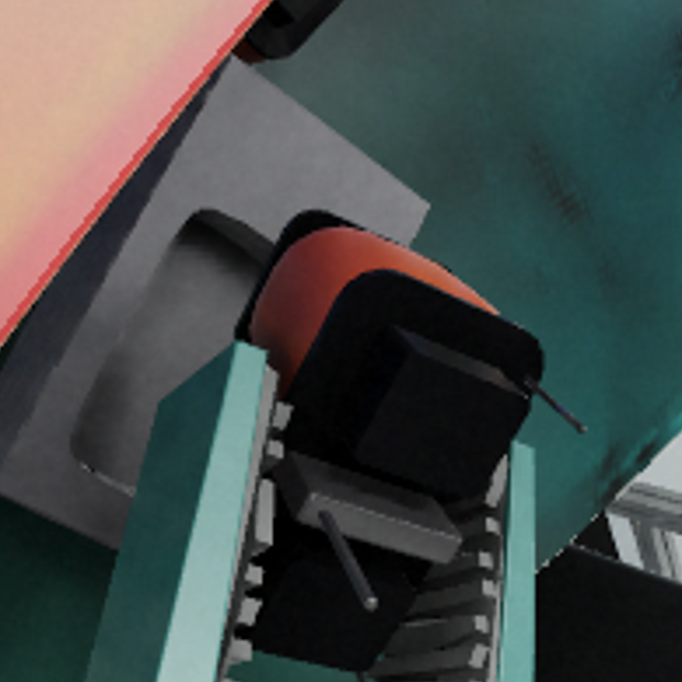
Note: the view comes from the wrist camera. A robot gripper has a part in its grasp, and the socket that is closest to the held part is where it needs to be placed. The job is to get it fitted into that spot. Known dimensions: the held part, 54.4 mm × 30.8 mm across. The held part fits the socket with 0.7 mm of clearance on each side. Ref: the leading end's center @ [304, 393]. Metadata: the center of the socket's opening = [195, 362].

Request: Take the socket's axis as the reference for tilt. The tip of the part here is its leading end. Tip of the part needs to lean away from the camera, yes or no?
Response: No
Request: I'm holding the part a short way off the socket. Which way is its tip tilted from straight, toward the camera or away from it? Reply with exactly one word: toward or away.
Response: away
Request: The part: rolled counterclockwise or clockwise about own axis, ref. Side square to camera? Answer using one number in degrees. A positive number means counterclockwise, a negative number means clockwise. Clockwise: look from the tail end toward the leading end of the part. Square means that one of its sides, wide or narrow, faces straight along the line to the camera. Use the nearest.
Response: 35
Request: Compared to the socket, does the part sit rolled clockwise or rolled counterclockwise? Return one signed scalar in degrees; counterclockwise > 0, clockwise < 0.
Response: 10
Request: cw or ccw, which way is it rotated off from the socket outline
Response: ccw
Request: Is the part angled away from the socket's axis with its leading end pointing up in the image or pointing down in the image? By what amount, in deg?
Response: up, 19°
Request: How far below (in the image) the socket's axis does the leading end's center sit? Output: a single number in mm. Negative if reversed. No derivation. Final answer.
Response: -0.1
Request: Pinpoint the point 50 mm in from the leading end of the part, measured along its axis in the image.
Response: [424, 589]
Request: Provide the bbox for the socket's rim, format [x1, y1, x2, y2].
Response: [70, 208, 310, 513]
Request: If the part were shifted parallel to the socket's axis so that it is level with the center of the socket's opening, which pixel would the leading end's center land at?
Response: [195, 361]
